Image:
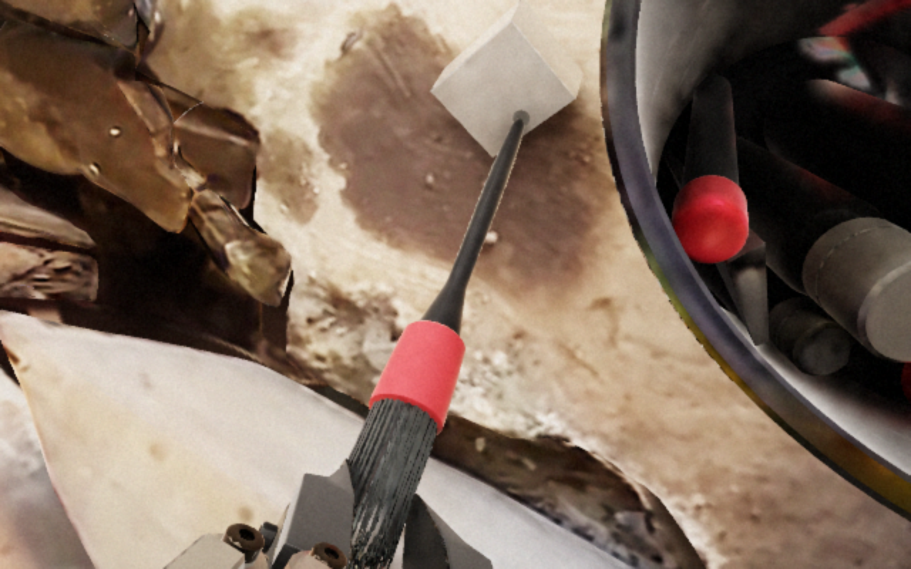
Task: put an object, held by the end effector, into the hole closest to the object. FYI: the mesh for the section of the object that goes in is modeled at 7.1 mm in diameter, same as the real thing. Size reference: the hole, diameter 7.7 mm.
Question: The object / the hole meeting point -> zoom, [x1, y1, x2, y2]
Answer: [420, 30, 570, 180]
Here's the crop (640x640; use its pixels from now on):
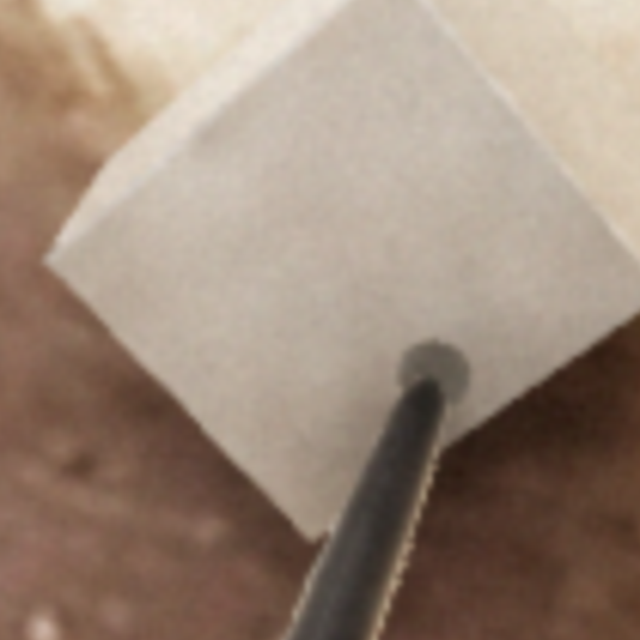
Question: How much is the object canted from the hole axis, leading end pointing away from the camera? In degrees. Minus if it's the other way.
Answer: -4
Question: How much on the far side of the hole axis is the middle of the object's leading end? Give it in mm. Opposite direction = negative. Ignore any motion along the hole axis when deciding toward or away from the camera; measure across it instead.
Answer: 2
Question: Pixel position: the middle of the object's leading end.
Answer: (428, 390)
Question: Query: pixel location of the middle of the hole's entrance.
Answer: (434, 375)
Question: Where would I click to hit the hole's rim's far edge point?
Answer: (422, 406)
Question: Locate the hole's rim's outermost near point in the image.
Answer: (446, 343)
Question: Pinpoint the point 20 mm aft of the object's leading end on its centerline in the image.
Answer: (384, 503)
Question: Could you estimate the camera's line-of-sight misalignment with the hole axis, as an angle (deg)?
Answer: 30
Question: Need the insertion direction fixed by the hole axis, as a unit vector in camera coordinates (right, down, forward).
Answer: [0.26, -0.68, 0.69]
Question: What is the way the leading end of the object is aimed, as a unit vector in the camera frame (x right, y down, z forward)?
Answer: [0.28, -0.72, 0.63]
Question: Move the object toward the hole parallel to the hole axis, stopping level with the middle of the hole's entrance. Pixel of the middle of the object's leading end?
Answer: (428, 389)
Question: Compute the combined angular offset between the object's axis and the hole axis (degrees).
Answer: 4
